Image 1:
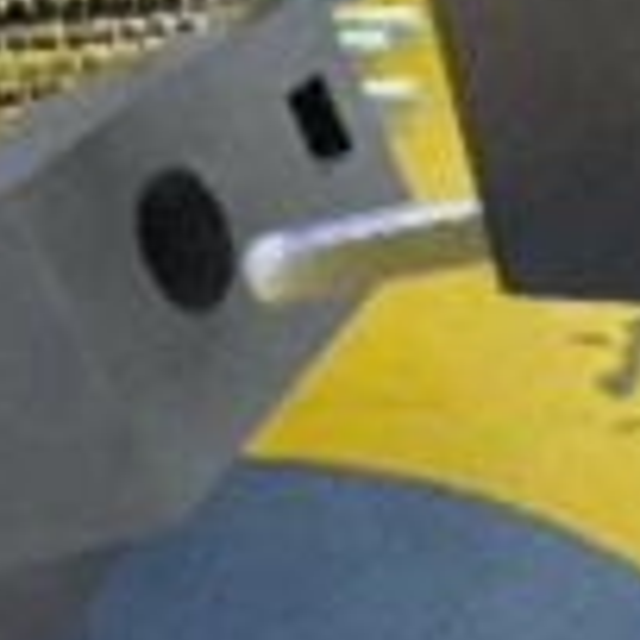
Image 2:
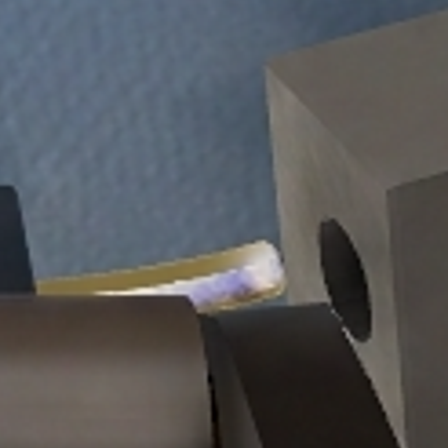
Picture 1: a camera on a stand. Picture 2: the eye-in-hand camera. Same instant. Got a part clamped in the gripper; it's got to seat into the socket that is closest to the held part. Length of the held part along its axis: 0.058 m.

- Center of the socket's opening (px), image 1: (187, 239)
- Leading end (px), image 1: (258, 272)
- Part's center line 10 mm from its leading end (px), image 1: (435, 241)
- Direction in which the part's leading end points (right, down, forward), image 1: [-0.88, 0.10, 0.46]
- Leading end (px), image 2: (281, 267)
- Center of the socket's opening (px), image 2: (344, 279)
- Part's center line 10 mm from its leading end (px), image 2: (125, 287)
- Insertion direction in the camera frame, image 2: [0.96, -0.23, 0.17]
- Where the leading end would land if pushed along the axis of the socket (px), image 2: (325, 254)
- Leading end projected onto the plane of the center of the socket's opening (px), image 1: (208, 289)

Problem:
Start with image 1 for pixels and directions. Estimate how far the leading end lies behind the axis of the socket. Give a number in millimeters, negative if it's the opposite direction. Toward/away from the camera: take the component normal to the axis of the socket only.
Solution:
0.4

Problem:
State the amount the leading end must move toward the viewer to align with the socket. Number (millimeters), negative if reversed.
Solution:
0.4

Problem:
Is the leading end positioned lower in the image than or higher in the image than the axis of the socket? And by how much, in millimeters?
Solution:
2.6 mm lower

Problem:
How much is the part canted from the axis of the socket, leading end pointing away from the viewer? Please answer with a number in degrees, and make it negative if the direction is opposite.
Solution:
5

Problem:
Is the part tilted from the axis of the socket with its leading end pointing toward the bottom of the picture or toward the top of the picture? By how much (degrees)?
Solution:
6 deg up

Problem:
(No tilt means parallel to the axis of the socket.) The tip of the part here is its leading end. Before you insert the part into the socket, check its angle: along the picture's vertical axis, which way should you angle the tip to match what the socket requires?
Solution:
Down
